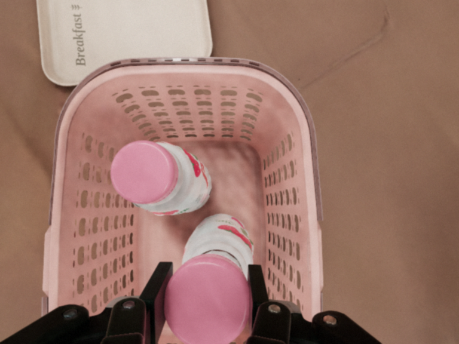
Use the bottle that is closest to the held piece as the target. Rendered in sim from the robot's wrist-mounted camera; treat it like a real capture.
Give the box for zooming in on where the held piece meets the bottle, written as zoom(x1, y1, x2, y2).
zoom(120, 184, 280, 344)
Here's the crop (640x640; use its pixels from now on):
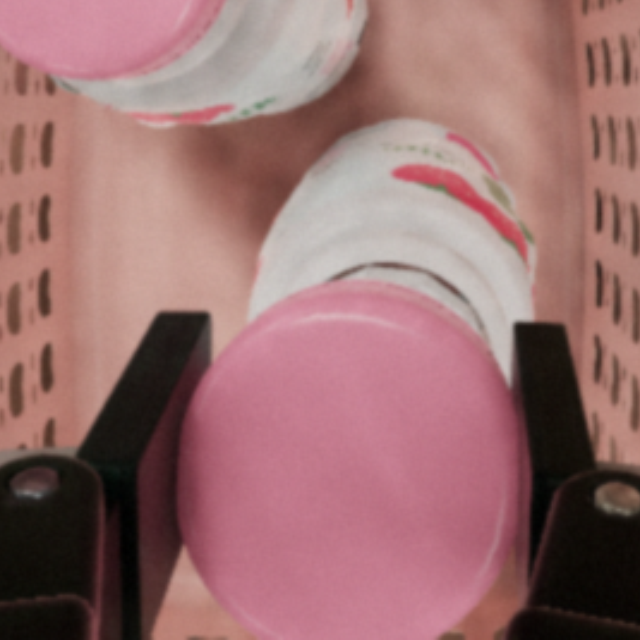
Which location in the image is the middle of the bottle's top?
(383, 396)
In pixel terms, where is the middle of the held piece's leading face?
(357, 445)
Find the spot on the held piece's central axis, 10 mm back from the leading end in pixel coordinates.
(352, 464)
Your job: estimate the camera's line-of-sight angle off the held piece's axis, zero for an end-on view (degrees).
12
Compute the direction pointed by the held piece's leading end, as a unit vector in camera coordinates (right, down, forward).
[-0.01, 0.17, 0.99]
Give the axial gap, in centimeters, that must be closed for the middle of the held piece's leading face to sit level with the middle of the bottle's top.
Hard to tell from nearly end-on: about 1.50 to 3.60 cm. A look from the side would help.
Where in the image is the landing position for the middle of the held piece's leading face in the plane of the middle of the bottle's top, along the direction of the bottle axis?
(370, 379)
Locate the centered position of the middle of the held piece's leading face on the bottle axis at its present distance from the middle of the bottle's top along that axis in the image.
(372, 465)
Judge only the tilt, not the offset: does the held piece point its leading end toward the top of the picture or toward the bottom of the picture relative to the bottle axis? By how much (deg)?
4° down
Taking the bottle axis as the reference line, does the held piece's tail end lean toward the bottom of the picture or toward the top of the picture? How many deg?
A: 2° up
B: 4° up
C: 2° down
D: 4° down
B
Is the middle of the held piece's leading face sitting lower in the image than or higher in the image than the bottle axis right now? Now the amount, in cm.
0.25 cm higher
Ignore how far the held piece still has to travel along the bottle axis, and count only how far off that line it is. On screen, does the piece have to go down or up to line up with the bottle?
Down
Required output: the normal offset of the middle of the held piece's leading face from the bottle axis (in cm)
0.31
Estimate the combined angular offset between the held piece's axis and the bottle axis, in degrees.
4
